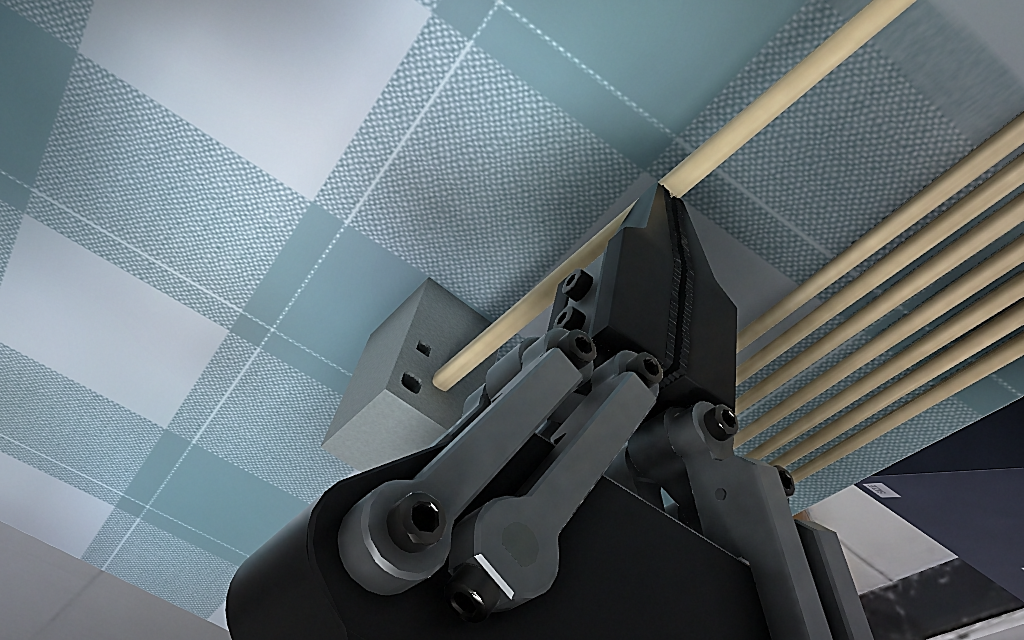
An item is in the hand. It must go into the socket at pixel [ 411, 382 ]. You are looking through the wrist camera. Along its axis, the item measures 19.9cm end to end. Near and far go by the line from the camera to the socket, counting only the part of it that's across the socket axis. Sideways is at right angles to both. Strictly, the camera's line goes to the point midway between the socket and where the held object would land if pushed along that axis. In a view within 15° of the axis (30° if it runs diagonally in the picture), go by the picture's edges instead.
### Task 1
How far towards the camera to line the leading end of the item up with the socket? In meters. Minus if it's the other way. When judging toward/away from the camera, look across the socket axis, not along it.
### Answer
+0.0081
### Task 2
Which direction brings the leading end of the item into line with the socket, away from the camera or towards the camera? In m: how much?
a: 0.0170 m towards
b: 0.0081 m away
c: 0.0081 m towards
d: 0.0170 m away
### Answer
c
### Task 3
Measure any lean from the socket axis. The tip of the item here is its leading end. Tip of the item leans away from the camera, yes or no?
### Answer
Yes
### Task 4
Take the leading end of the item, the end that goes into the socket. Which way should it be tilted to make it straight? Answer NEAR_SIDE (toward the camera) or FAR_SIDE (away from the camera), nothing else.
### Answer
NEAR_SIDE
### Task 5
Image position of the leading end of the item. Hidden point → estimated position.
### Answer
[440, 382]
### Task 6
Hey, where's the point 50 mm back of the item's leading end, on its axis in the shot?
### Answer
[540, 298]
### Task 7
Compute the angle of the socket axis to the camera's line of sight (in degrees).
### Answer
47 degrees
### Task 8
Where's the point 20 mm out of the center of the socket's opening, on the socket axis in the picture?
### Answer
[451, 347]
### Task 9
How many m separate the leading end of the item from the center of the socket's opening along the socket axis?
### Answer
0.0014 m
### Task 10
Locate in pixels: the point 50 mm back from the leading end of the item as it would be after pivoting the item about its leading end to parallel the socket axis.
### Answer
[549, 289]
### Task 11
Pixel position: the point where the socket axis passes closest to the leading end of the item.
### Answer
[414, 379]
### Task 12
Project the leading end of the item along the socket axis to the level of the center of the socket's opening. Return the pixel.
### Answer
[437, 384]
